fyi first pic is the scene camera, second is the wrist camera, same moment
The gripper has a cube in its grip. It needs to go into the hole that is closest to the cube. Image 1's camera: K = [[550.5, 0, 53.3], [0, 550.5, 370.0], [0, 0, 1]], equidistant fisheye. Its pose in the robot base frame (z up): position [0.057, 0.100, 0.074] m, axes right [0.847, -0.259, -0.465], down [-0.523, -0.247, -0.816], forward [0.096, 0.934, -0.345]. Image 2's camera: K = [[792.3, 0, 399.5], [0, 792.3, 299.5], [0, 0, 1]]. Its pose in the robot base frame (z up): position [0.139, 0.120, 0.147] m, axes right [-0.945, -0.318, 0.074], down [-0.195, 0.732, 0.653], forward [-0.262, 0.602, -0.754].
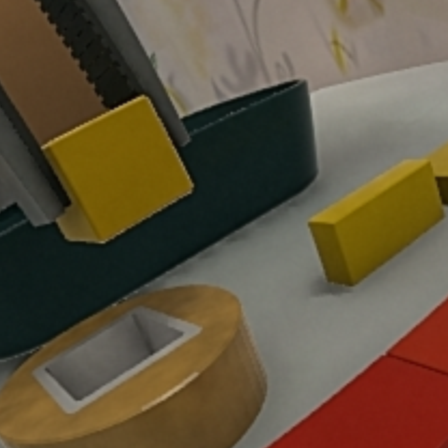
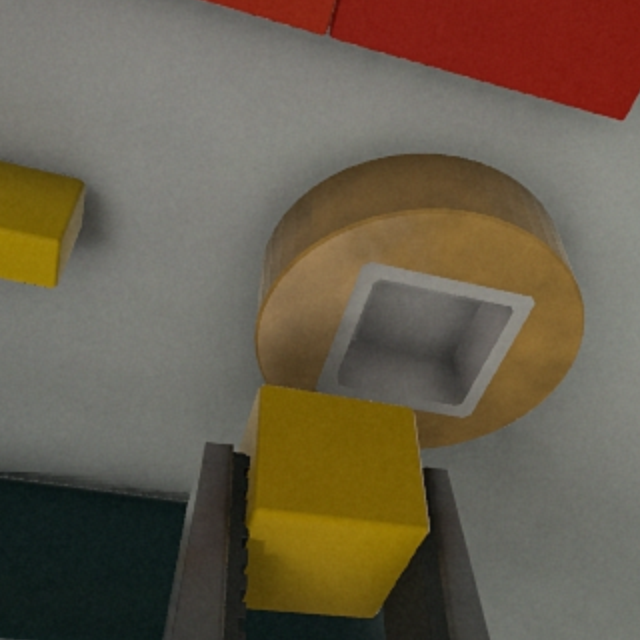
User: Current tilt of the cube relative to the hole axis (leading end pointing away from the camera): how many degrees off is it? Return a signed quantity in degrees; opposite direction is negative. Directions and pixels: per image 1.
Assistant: 0
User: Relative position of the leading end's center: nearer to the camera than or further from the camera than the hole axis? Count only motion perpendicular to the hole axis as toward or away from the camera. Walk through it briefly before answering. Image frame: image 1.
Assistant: Image 1: leading end at (128, 216), hole at (109, 352)
Image 2: leading end at (318, 443), hole at (421, 347)
Let g be the gap along the axis, d the offset away from image 1's camera, and s the offset to the right in image 1
s ≈ 20.5 mm
In image 1 it looks 29.4 mm out along the axis: 0.93 g + 0.36 d - 0.03 s = 29.4
In image 2 it looks -21.9 mm across the axis (right is positive): -0.67 d - 0.75 s = -21.9
Solving: g = 28.5 mm, d = 9.7 mm
=> further
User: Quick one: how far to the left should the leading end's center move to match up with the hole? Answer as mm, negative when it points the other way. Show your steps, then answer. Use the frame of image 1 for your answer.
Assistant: Leading end at (128, 216), hole at (109, 352)
Gap along the axis ≈ 28.3 mm
Pushed straight in, it lands at (171, 307)
Its miss has a component of 75.2 px to the right
Scale that way ≈ 3.67 px/mm
Offset = 75.2 / 3.67 = 20.5 mm
=> 20.5
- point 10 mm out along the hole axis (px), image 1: (92, 320)
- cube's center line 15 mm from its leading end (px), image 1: (101, 167)
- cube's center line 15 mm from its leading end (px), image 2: (319, 510)
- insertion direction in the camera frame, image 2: [-0.07, -0.65, 0.75]
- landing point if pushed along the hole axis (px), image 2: (318, 340)
